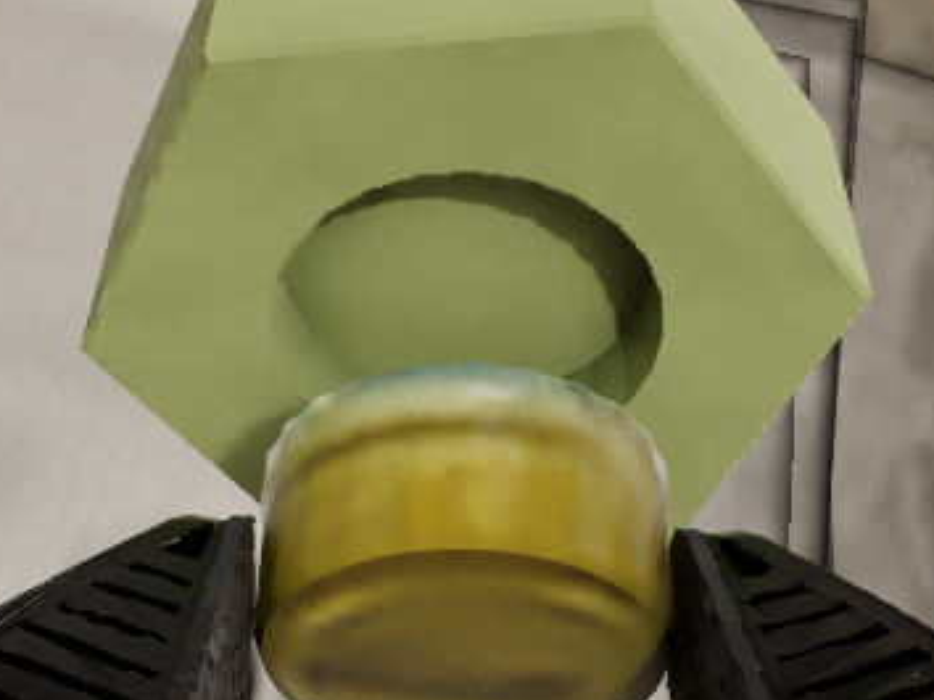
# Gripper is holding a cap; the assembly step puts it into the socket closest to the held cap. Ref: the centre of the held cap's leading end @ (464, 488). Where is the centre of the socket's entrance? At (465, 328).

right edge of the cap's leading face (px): (666, 491)
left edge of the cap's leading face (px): (263, 485)
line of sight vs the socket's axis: 43 deg
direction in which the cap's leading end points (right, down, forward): [0.03, -0.73, 0.69]

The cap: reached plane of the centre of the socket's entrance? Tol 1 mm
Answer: no
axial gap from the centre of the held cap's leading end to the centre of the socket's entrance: 22 mm
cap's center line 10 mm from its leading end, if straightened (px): (462, 601)
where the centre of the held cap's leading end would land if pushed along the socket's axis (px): (467, 286)

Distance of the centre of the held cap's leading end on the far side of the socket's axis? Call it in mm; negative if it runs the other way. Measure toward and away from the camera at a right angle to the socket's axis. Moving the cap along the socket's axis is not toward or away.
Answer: -5

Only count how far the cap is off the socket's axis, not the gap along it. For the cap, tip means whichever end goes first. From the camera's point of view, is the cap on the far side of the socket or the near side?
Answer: The near side

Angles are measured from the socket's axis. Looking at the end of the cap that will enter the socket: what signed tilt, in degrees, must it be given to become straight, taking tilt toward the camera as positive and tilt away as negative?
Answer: -8°

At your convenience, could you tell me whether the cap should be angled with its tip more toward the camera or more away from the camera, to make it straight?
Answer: Away
